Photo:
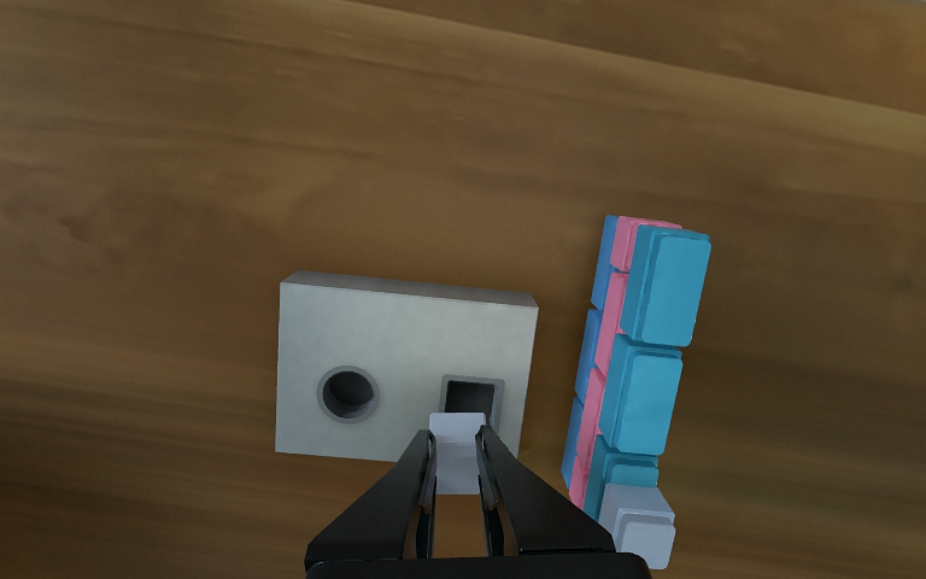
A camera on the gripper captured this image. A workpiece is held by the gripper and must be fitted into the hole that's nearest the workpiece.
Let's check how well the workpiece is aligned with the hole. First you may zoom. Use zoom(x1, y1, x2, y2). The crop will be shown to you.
zoom(380, 350, 540, 510)
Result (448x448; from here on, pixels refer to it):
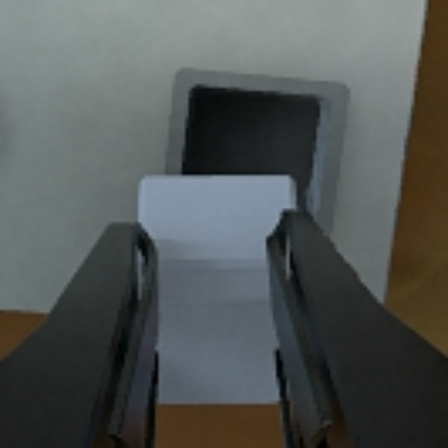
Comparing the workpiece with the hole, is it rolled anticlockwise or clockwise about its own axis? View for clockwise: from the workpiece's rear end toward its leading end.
Anticlockwise
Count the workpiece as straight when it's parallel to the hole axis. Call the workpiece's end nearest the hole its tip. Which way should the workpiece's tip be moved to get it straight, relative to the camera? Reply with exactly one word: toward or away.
away
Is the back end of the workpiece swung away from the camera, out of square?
Yes
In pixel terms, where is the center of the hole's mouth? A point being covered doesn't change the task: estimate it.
(253, 157)
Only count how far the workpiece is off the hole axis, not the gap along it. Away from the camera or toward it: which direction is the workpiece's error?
Toward the camera.
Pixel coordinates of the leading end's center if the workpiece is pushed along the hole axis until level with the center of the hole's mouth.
(214, 142)
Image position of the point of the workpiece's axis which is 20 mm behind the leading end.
(219, 349)
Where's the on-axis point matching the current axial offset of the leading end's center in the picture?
(260, 250)
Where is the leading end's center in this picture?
(216, 233)
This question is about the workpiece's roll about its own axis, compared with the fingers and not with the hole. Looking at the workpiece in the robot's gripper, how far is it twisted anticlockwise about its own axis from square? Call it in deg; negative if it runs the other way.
-2
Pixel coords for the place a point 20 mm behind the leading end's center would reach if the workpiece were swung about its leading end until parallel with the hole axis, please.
(218, 314)
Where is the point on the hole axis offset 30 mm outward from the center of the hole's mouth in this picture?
(261, 256)
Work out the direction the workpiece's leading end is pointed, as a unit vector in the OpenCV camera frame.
[-0.03, -0.46, 0.89]
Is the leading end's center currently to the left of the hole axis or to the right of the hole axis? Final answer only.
Left
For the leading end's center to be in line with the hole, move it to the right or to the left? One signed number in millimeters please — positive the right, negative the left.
6
